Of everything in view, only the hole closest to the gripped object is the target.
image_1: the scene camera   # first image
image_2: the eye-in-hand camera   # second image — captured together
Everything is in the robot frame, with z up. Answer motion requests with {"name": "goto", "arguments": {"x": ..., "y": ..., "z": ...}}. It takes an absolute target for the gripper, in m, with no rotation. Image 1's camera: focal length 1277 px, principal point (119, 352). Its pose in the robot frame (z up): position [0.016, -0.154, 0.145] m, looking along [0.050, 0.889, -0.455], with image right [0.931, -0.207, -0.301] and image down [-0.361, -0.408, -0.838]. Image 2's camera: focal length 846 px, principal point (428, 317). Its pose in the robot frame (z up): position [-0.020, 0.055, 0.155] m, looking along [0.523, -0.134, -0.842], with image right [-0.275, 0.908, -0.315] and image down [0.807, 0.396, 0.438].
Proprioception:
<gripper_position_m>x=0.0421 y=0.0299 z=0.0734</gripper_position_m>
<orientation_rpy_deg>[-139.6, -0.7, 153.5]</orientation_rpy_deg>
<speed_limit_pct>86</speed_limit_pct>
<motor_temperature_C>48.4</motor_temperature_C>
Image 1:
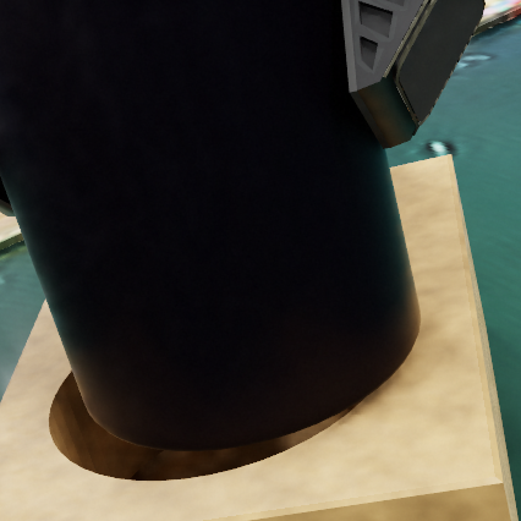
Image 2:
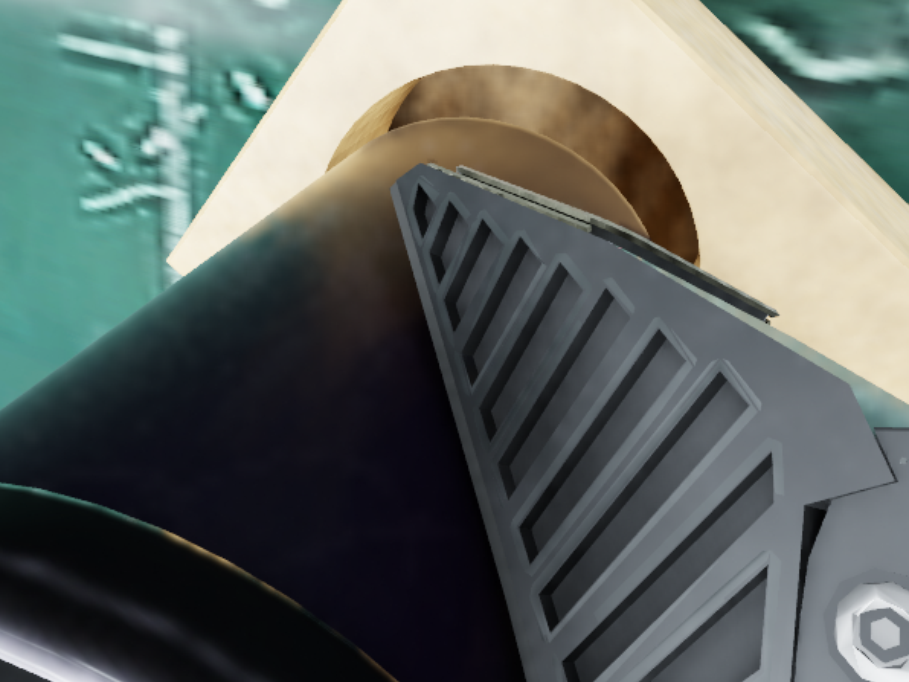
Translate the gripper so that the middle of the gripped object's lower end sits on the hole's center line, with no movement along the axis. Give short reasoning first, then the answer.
Now at x=0.0421 y=0.0299 z=0.0734
Move by x=-0.0065 y=0.0009 z=0.0000
x: 0.0421 - 0.0065 = 0.0356
y: 0.0299 + 0.0009 = 0.0308
z: 0.0734 + 0.0000 = 0.0734
Answer: {"name": "goto", "arguments": {"x": 0.0356, "y": 0.0308, "z": 0.0734}}

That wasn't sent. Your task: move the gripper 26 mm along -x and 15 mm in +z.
{"name": "goto", "arguments": {"x": 0.0161, "y": 0.0299, "z": 0.0884}}
